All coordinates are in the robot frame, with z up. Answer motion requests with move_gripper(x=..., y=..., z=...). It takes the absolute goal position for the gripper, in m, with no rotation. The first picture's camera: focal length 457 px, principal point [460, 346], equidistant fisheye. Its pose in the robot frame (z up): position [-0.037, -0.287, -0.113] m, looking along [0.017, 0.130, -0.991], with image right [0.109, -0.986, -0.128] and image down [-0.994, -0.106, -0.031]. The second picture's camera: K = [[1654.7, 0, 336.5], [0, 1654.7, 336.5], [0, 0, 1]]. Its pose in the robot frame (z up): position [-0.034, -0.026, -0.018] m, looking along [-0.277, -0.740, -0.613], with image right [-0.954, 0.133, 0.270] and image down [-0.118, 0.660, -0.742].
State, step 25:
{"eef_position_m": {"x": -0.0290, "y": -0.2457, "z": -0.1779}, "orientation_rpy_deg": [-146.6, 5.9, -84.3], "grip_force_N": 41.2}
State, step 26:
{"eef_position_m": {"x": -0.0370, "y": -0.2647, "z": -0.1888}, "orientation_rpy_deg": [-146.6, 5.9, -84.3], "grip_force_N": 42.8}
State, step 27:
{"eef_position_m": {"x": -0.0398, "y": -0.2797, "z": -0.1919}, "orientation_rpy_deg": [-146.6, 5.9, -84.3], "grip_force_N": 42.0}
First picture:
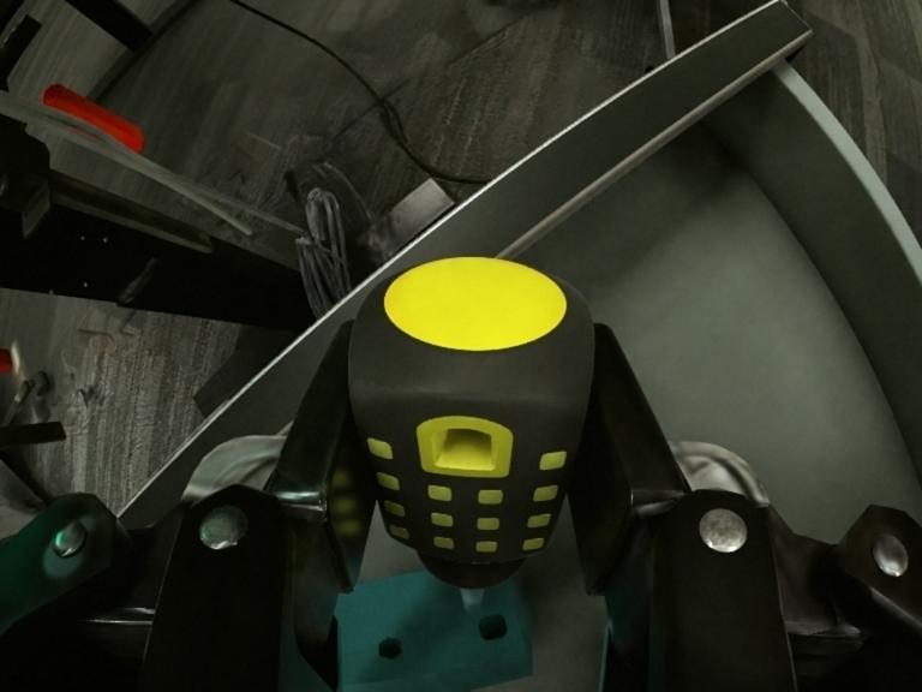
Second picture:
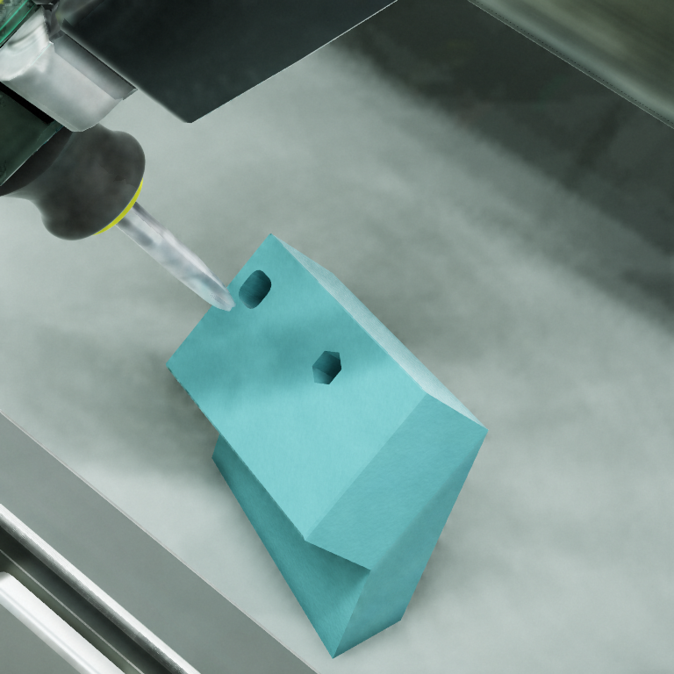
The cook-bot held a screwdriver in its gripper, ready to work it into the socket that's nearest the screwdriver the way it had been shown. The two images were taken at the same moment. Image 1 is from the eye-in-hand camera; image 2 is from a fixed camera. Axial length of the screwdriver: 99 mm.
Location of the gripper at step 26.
{"x": -0.0370, "y": -0.2647, "z": -0.1888}
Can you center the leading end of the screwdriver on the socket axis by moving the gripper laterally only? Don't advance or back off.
move_gripper(x=-0.0406, y=-0.2850, z=-0.1887)
